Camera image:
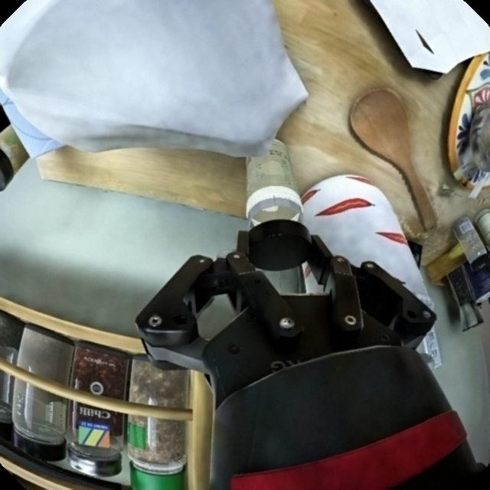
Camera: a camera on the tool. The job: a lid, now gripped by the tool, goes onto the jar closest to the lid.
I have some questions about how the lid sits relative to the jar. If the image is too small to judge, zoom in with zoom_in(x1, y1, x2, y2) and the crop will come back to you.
zoom_in(220, 150, 330, 260)
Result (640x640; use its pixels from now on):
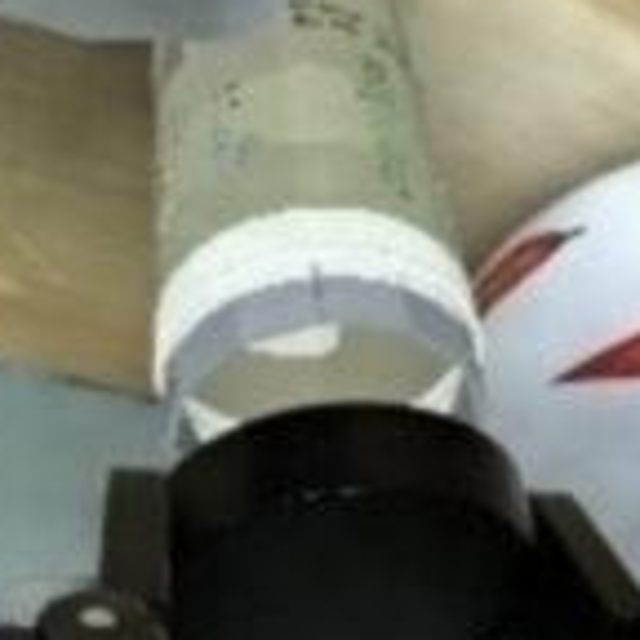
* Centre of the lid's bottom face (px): (336, 527)
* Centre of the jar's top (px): (327, 432)
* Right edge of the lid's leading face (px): (526, 505)
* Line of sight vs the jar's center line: 50 degrees
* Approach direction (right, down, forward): [0.00, -0.82, 0.57]
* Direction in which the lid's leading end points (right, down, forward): [-0.01, -0.82, 0.57]
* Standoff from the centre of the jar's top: 15 mm
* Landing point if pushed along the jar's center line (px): (326, 441)
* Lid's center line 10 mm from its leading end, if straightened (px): (342, 591)
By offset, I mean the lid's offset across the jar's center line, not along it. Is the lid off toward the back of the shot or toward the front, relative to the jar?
Toward the back
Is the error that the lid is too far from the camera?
Yes
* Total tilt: 1 degree
